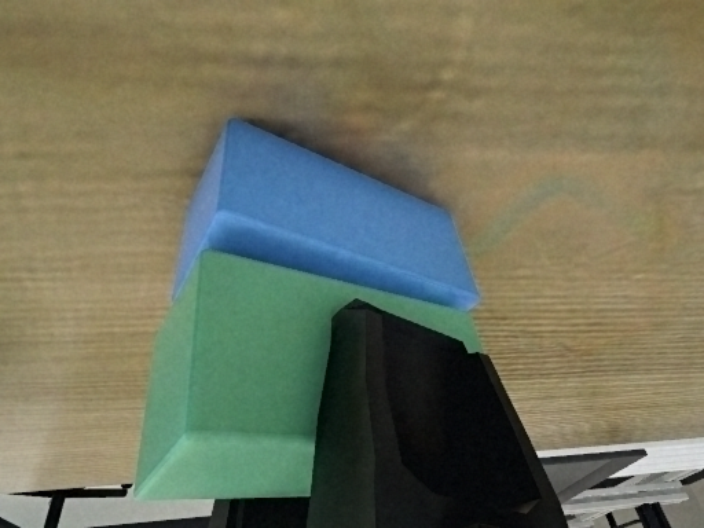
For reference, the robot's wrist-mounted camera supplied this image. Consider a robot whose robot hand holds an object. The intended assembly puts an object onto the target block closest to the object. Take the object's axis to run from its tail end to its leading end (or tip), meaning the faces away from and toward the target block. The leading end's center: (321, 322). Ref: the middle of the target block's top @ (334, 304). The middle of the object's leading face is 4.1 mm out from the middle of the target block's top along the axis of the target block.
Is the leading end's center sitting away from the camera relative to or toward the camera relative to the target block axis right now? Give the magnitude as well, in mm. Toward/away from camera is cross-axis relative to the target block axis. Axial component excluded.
away, 0.3 mm
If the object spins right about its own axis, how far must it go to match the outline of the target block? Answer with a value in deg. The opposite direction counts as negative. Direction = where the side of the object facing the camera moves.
1
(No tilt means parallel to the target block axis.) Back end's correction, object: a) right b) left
b
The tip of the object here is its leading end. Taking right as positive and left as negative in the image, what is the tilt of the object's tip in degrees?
-2°
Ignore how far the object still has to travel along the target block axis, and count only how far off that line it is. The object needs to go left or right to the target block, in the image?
Right
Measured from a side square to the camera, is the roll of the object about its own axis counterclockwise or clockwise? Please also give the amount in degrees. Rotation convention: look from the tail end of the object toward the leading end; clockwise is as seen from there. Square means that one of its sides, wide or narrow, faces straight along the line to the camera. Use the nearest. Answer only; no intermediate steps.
clockwise, 32°
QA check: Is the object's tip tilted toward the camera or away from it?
The tip is tilted 3° toward the camera.
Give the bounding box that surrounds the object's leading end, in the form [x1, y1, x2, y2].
[154, 244, 471, 369]
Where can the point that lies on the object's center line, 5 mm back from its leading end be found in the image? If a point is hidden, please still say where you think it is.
(323, 344)
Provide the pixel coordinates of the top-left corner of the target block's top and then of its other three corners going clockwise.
(217, 211), (485, 300), (405, 361), (166, 308)
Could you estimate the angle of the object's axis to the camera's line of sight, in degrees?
59°
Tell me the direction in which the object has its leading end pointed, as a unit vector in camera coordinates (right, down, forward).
[-0.14, -0.78, 0.60]
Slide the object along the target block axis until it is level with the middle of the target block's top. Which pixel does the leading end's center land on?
(319, 306)
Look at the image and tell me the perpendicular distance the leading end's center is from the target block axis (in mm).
3.1 mm
